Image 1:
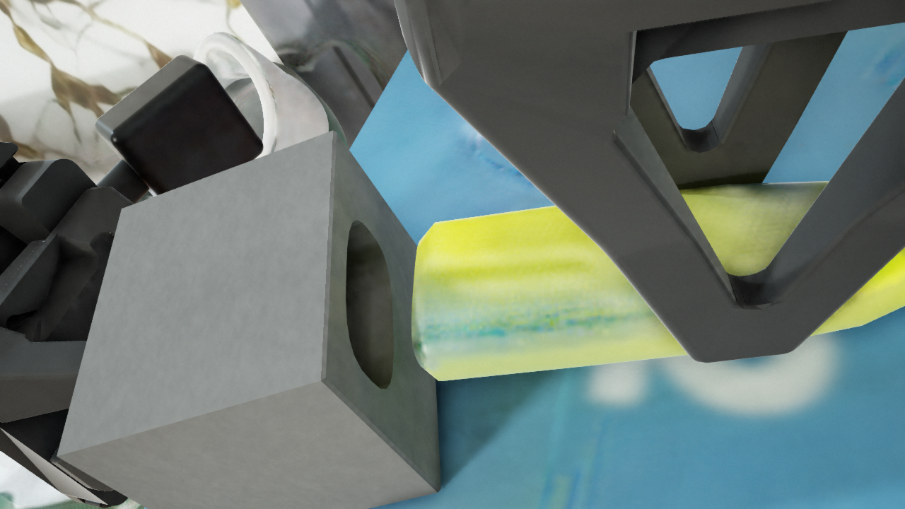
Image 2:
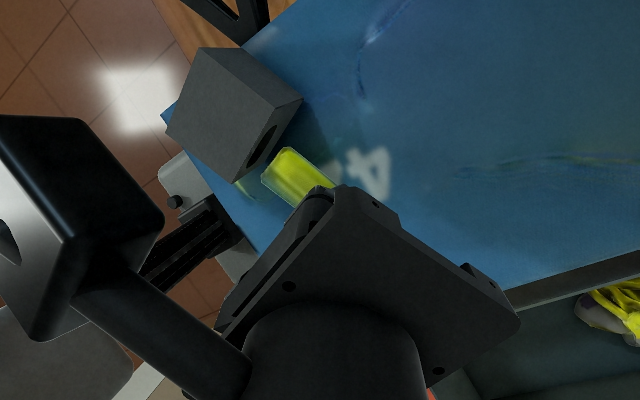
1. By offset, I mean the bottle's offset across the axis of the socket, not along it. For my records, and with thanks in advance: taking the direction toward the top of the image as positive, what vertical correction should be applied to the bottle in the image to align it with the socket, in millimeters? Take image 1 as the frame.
+2.5 mm
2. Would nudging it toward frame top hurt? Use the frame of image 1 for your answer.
No
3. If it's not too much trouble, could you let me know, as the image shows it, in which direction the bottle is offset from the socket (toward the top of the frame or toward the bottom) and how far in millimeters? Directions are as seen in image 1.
Toward the bottom of the frame, 2.5 mm
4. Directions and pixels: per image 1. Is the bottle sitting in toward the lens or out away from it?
in
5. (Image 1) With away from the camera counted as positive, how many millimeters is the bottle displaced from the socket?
-2.1 mm
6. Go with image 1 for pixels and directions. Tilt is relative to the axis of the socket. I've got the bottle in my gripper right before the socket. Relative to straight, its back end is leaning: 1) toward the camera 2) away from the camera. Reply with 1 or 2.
2
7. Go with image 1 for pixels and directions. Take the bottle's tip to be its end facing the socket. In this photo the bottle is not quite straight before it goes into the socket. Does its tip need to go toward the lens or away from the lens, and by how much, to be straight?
Away from the lens, 4°
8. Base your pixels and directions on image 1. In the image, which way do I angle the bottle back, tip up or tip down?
Tip down
